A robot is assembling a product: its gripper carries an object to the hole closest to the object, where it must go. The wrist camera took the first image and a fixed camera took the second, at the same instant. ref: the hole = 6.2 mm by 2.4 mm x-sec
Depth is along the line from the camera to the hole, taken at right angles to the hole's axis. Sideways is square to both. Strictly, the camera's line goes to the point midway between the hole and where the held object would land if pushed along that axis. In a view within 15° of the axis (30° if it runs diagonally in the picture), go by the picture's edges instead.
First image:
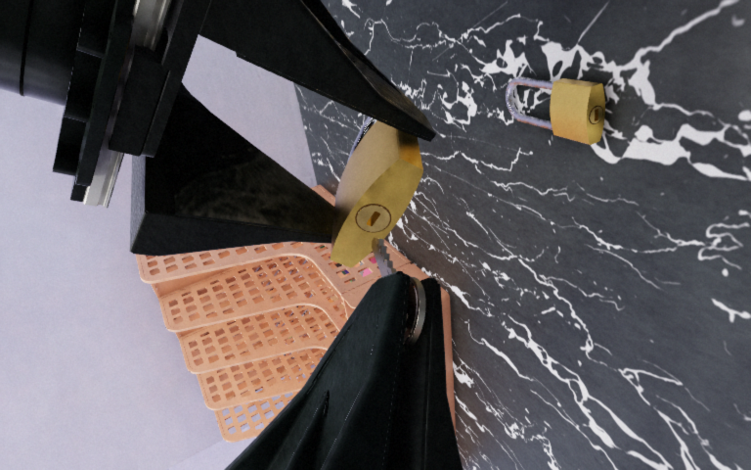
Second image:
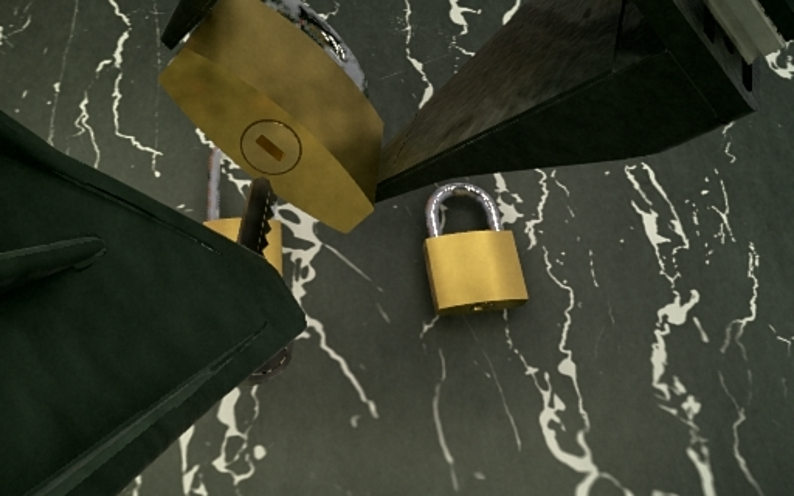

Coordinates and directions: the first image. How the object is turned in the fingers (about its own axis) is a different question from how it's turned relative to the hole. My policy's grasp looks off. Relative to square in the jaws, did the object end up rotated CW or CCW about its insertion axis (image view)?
CCW
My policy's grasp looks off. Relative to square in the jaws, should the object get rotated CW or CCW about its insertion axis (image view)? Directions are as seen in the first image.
CW
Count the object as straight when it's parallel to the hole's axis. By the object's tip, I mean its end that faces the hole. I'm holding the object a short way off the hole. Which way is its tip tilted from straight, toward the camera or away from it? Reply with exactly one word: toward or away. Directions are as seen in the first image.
away
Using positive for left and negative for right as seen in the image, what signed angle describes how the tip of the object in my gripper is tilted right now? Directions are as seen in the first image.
11.5°
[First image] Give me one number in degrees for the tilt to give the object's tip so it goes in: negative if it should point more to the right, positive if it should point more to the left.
-11.5°
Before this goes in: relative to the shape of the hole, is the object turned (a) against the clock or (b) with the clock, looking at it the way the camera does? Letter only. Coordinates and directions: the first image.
a
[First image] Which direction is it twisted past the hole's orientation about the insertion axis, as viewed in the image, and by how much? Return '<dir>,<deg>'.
counterclockwise,9.7
